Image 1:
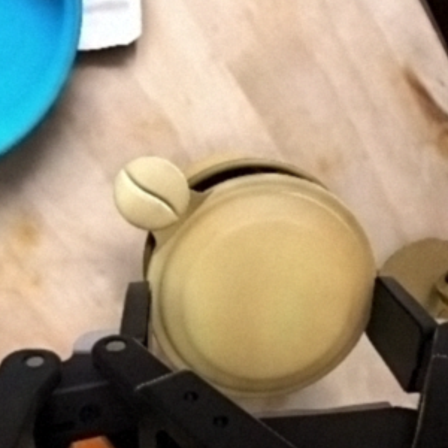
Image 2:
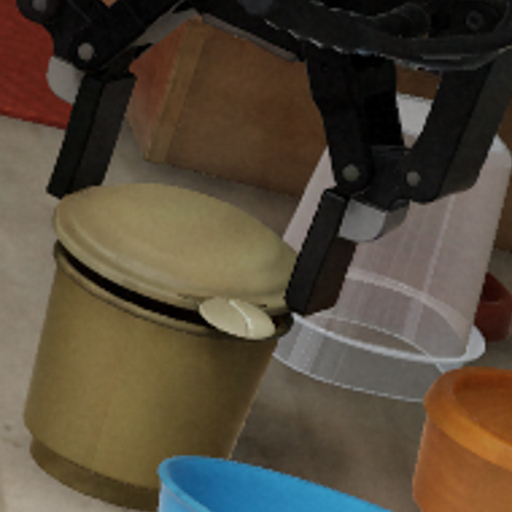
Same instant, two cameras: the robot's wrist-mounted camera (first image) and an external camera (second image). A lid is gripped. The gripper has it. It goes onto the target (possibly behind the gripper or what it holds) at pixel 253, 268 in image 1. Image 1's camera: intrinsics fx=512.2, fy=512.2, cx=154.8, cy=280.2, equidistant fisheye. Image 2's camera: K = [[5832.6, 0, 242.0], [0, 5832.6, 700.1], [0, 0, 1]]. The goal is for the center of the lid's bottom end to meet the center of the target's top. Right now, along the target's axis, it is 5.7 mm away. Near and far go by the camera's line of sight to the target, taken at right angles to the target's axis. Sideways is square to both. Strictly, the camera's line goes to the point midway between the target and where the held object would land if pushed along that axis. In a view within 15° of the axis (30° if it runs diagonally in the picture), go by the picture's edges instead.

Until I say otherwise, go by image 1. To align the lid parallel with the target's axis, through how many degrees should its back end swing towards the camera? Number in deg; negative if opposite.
-5
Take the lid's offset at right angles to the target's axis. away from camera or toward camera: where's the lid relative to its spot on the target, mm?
away from camera, 6.5 mm
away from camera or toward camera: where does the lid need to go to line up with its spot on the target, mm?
toward camera, 6.5 mm
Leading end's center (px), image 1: (264, 292)
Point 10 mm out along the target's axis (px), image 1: (259, 281)
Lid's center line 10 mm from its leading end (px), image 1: (270, 304)
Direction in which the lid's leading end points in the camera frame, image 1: [0.01, -0.31, 0.95]
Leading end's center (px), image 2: (181, 254)
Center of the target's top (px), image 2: (174, 280)
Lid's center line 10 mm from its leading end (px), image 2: (191, 222)
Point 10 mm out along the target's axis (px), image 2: (184, 247)
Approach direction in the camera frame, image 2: [-0.30, 0.88, 0.36]
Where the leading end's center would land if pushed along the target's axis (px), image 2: (175, 273)
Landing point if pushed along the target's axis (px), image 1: (260, 285)
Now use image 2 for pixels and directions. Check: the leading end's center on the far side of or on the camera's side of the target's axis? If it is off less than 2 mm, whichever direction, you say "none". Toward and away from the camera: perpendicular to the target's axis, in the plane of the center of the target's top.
Far side
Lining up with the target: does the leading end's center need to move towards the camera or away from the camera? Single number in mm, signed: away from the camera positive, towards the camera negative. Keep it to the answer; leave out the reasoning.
-6.5
